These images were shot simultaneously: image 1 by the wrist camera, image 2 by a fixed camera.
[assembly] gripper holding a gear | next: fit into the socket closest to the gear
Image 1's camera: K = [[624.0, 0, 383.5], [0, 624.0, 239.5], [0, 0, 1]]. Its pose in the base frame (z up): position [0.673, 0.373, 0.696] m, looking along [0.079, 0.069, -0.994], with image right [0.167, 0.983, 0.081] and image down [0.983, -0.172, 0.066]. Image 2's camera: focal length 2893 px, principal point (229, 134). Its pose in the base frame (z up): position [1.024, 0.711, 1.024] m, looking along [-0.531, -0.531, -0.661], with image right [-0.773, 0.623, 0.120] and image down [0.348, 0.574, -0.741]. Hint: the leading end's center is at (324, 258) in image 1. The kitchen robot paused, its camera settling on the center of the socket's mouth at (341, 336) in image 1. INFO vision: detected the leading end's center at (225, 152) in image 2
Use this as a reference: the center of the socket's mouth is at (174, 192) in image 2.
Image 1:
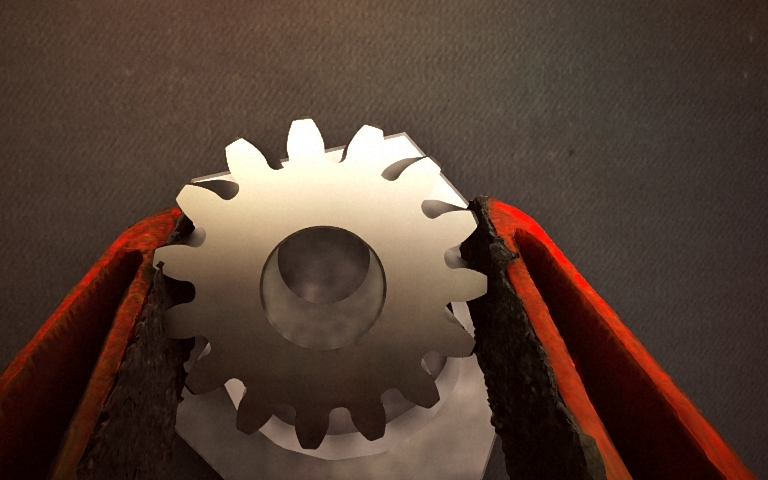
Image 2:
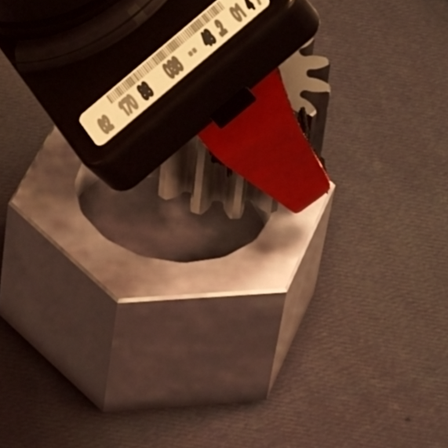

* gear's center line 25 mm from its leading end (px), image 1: (323, 288)
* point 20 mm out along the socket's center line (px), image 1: (343, 367)
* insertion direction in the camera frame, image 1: [-0.08, -0.07, 0.99]
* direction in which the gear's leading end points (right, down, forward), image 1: [-0.09, -0.12, 0.99]
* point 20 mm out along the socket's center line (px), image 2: (184, 125)
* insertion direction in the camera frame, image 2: [-0.12, 0.74, 0.66]
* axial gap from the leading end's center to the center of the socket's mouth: 0.0049 m
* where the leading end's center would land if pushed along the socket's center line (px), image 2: (223, 167)
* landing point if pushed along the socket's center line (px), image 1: (324, 255)

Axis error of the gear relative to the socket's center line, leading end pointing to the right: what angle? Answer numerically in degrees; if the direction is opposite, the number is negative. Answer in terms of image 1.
-0.6

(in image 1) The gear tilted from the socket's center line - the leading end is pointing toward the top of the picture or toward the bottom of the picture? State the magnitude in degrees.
up, 3.0 degrees

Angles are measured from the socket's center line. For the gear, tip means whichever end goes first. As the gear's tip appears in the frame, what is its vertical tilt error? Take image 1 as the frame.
Tip tilted up

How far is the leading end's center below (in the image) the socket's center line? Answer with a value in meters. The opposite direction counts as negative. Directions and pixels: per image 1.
-0.0142

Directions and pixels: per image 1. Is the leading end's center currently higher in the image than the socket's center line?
yes

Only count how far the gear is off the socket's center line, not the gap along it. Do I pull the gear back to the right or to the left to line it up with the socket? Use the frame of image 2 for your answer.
left

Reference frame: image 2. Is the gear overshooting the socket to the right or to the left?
right

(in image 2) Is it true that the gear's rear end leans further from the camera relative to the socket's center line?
no

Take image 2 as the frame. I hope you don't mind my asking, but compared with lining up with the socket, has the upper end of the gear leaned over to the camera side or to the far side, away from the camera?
Camera side
